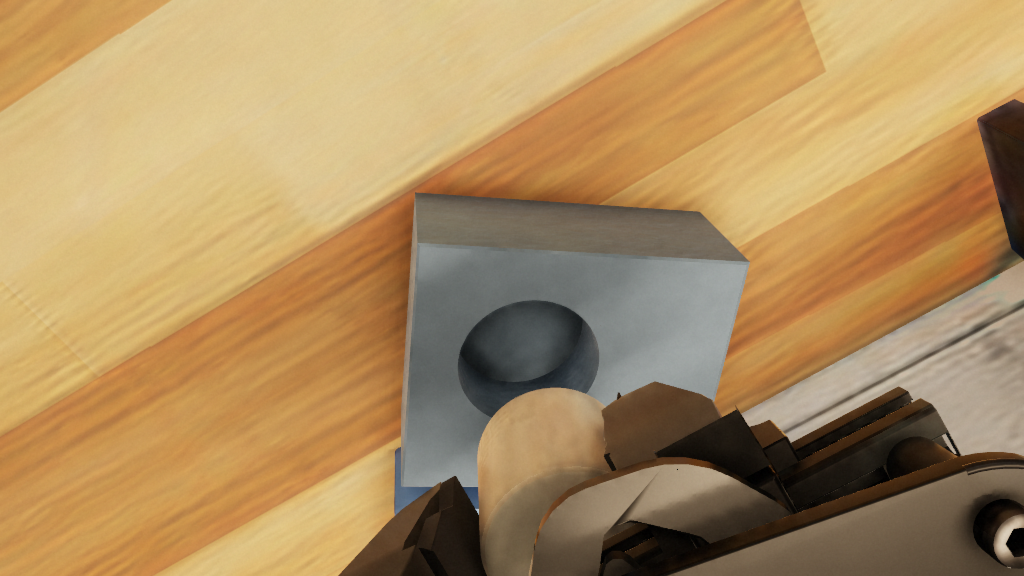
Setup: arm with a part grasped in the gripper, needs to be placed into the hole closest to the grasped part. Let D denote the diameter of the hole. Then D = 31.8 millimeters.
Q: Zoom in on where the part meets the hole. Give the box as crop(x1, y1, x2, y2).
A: crop(350, 176, 750, 576)
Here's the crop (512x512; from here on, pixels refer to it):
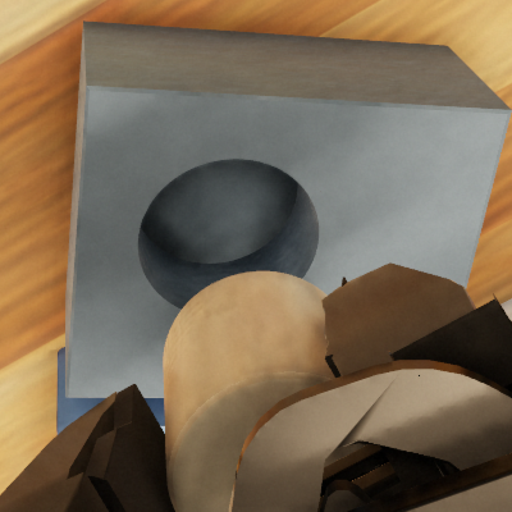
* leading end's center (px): [258, 355]
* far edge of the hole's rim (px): [249, 313]
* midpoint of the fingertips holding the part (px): [272, 409]
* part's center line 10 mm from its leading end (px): [265, 389]
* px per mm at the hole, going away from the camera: 4.9
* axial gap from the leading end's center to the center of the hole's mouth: 26.8 mm
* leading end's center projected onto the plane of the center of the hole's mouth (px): [232, 261]
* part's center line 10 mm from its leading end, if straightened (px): [269, 397]
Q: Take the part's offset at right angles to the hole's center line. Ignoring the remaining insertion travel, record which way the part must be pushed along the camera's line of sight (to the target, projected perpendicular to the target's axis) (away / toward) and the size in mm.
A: Toward, 4.2 mm
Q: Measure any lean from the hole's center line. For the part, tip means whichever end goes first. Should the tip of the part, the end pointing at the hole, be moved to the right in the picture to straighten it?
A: No
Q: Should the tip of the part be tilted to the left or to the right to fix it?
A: The tip should be tilted to the left.
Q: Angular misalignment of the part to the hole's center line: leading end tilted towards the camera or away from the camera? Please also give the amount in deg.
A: 9° away
